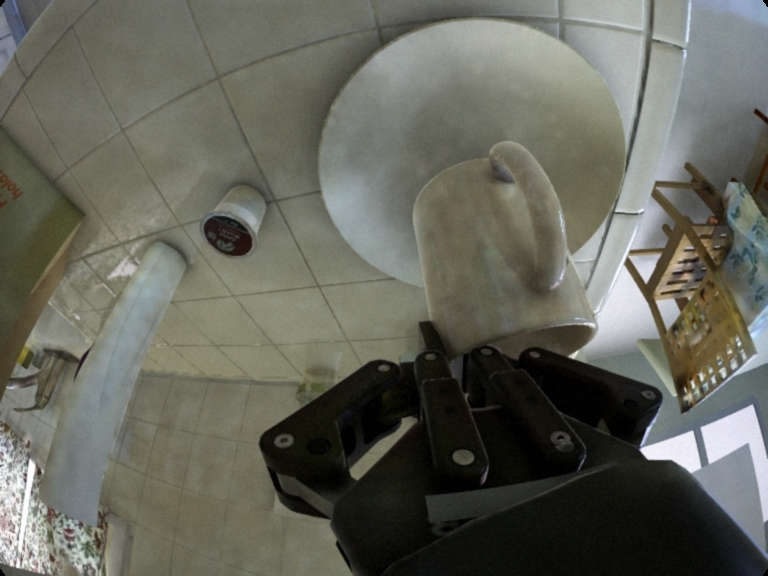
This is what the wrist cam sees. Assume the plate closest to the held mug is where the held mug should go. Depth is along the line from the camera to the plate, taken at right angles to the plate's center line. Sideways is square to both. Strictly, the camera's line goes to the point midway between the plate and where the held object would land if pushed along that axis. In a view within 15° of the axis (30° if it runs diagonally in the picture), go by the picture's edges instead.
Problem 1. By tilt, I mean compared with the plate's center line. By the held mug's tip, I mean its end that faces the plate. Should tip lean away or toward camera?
away
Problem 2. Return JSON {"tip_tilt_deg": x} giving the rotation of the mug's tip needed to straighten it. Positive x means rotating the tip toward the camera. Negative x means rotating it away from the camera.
{"tip_tilt_deg": -12}
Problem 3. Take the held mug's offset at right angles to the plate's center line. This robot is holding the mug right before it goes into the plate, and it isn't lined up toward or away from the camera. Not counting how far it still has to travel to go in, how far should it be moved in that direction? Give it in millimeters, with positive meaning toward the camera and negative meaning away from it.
+3.1 mm
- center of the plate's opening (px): (482, 187)
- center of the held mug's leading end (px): (475, 206)
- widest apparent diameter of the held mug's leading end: 124 px
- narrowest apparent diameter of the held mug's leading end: 84 px
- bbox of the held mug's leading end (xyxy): [413, 156, 534, 245]
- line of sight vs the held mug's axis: 49 degrees
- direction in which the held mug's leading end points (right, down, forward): [-0.08, -0.86, 0.50]
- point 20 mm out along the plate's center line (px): (488, 204)
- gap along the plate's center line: 14.4 mm
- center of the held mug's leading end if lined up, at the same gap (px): (486, 199)
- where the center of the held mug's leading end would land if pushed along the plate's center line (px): (472, 194)
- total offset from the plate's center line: 8.7 mm
